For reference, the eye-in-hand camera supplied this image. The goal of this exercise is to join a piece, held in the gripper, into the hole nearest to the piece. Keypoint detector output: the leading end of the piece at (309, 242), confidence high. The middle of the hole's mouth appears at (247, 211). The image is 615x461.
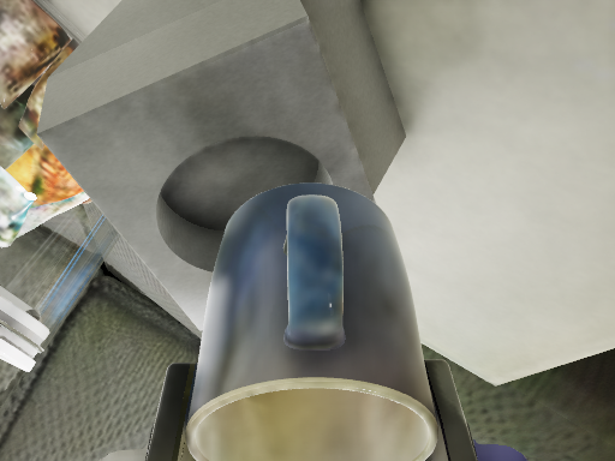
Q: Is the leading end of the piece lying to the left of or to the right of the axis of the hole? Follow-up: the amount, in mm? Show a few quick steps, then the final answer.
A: Leading end at (309, 242), hole at (247, 211)
Gap along the axis ≈ 19.3 mm
Pushed straight in, it lands at (297, 204)
Its miss has a component of 49.6 px right
Scale that way ≈ 2.96 px/mm
Offset = 49.6 / 2.96 = 16.8 mm
Final answer: 16.8 mm right
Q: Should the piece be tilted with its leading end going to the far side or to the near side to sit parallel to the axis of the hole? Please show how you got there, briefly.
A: If it were straight, the piece would be seen about 45° from end-on
It's seen about 48° from end-on
Its rear end leans 48 - 45 = 3° to the far side, so its leading end points to the near side
Final answer: Far side
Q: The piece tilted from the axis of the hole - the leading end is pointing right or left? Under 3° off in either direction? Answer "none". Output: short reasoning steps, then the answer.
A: Leading end at (309, 242)
50 mm back along its center line: (311, 384)
If it were straight, that would be at (349, 373)
The difference has a component of 39.8 px left
At about 3.84 px/mm, that's 39.8 / 3.84 = 10.4 mm
Its rear end leans asin(10.4 / 50) = 12° that way, so its leading end points right
Final answer: Right
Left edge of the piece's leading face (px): (226, 251)
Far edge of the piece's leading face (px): (320, 293)
